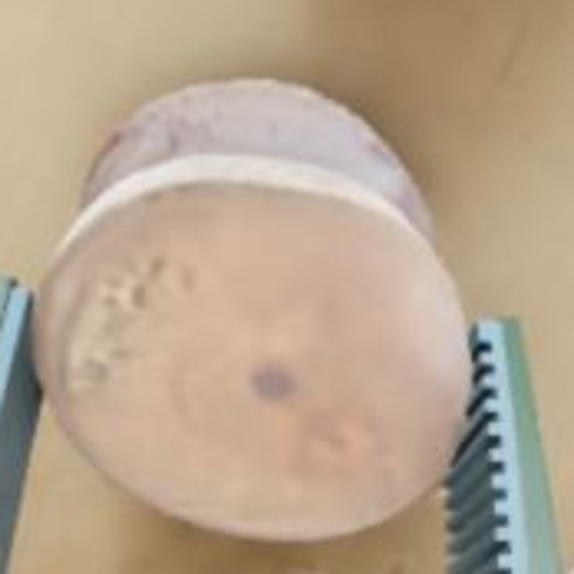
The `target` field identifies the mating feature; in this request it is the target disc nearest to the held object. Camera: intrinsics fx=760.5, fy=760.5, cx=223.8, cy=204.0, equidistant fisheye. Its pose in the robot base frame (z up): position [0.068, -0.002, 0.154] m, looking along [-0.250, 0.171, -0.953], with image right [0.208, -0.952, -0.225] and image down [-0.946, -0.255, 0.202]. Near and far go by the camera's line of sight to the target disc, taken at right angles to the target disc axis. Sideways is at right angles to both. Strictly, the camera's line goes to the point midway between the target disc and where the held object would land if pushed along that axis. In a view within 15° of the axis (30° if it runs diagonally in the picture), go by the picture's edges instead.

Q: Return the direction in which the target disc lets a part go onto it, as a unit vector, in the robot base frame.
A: [0.00, 0.00, -1.00]
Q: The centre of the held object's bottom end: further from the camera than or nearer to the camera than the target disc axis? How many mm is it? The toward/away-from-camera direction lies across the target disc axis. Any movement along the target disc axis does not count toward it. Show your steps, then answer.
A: Leading end at (249, 337), target disc at (249, 261)
Gap along the axis ≈ 11.8 mm
Pushed straight on, it lands at (261, 314)
Its miss has a component of 39.2 px further from the camera
Scale that way ≈ 4.91 px/mm
Offset = 39.2 / 4.91 = 8.0 mm
=> further, 8.0 mm
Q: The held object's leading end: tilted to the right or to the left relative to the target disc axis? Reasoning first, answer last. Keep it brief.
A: Leading end at (249, 337)
10 mm back along its center line: (247, 360)
If it were straight, that would be at (238, 359)
The difference has a component of 8.4 px to the right
At about 6.05 px/mm, that's 8.4 / 6.05 = 1.4 mm
Its back end leans asin(1.4 / 10) = 8° that way, so its leading end points to the left
=> left
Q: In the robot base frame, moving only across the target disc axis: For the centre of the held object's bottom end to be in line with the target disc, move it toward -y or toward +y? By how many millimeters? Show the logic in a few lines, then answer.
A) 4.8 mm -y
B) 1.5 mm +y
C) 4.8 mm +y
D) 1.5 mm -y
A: Move to the right ≈ -7.4 mm, along [-0.29, -0.96, 0.00]
Move further from the camera ≈ -8.0 mm, along [-0.96, 0.29, 0.00]
y: -7.4 × -0.96 + -8.0 × 0.29 = 4.8 mm
=> C
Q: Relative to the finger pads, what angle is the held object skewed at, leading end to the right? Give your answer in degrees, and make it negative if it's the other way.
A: 2
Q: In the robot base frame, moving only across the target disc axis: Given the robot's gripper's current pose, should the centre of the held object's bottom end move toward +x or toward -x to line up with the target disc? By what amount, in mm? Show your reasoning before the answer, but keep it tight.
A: Move to the right ≈ -7.4 mm, along [-0.29, -0.96, 0.00]
Move further from the camera ≈ -8.0 mm, along [-0.96, 0.29, 0.00]
x: -7.4 × -0.29 + -8.0 × -0.96 = 9.8 mm
=> +x, 9.8 mm
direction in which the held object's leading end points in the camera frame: [0.07, -0.21, 0.97]
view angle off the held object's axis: 22 deg
